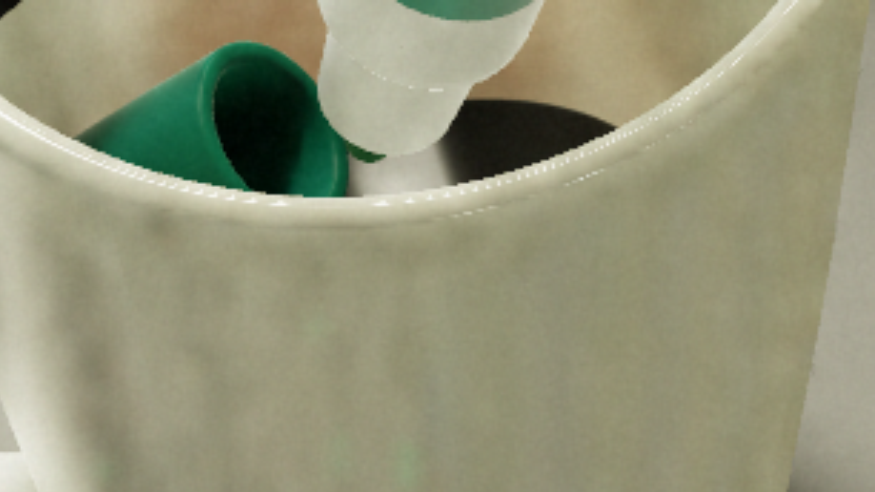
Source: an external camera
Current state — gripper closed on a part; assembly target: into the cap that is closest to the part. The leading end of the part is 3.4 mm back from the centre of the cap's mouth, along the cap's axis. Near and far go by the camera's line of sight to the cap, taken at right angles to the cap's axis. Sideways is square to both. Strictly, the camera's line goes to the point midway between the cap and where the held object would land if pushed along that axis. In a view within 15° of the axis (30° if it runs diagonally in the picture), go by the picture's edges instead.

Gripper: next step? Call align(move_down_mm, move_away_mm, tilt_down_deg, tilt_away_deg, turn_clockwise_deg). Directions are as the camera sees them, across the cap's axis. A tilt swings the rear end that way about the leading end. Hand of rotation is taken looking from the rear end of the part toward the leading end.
align(-4.7, -4.3, 20, 20, 0)
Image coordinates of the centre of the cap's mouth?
(277, 134)
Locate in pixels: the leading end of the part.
(366, 147)
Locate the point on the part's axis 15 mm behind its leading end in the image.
(405, 43)
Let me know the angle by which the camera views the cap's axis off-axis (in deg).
49 degrees
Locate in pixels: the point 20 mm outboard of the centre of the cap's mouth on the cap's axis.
(439, 27)
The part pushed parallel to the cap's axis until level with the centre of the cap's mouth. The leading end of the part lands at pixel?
(338, 165)
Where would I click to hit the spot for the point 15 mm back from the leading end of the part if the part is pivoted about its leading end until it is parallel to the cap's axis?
(488, 68)
